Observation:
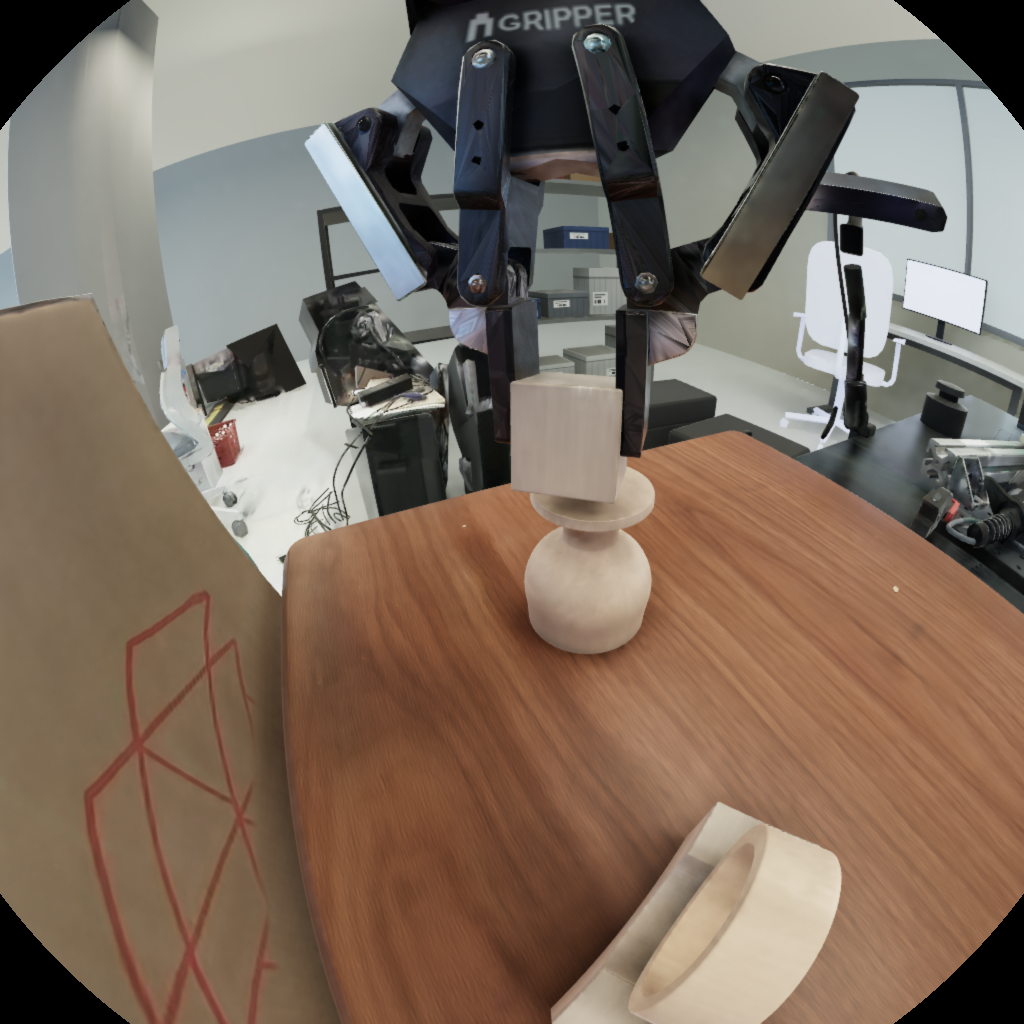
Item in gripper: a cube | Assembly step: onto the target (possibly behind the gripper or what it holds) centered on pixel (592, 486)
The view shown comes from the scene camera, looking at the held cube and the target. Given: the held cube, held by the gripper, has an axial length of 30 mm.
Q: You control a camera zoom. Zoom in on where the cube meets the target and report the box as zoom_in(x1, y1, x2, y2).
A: zoom_in(380, 320, 690, 630)
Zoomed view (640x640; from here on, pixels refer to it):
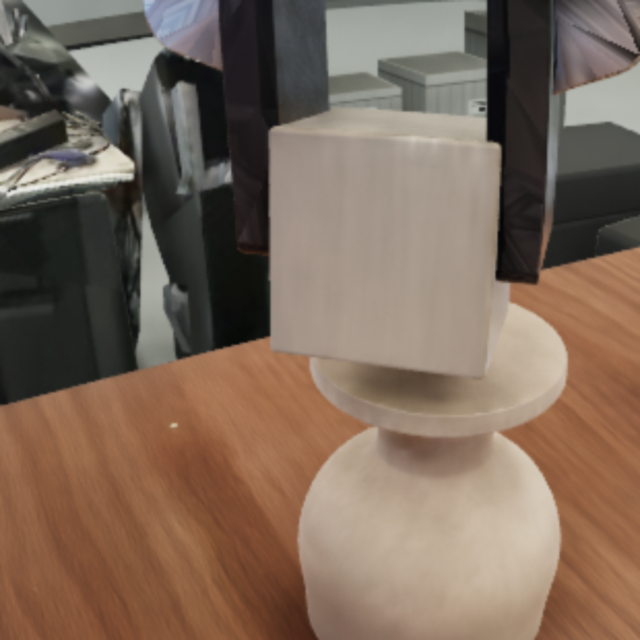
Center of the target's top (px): (439,343)
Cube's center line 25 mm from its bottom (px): (407,155)
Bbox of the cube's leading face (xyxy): [268, 291, 508, 383]
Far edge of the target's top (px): (438,287)
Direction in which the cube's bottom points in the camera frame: [-0.01, 0.91, 0.41]
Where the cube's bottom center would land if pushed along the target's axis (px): (397,385)
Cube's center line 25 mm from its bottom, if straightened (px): (399,162)
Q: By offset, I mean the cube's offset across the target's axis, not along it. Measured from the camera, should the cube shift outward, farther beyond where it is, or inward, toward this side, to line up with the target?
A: Outward
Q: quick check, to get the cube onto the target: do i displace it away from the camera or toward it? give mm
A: away from the camera, 13 mm
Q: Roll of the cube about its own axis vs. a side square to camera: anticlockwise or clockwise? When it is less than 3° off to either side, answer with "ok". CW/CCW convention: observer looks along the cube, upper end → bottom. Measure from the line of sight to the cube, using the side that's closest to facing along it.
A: Clockwise
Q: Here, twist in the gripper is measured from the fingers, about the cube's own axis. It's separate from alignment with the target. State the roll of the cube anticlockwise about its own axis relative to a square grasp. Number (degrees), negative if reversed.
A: 0
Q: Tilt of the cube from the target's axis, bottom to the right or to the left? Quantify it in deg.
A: Left, 2°
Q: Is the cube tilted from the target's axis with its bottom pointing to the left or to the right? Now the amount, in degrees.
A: Left, 2°
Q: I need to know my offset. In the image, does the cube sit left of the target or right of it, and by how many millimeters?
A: Left of it, 6 mm
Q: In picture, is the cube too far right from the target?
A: No
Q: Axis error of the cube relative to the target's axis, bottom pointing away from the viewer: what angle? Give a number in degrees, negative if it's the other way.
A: -9
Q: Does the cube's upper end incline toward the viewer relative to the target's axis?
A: No
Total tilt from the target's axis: 9°
